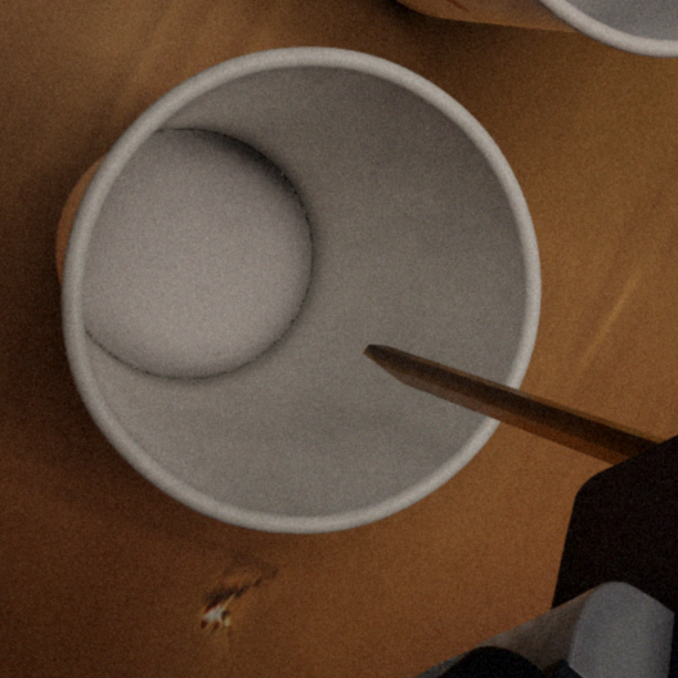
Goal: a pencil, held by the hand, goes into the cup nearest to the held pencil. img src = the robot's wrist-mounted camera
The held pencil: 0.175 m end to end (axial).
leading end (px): (364, 353)
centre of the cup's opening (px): (323, 298)
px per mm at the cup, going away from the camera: 5.3
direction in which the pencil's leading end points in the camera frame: [-0.50, -0.13, 0.86]
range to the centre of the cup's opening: 26.8 cm
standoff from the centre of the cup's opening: 1 mm
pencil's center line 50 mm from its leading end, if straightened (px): (475, 397)
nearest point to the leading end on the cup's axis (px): (325, 298)
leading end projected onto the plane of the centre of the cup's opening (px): (362, 353)

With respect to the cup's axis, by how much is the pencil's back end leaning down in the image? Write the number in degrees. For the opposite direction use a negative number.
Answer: -1

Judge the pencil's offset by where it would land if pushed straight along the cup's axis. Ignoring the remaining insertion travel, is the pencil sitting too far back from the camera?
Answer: Yes.

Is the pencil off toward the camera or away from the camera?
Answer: away from the camera

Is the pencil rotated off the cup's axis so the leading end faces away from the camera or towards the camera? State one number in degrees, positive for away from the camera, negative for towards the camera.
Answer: 0
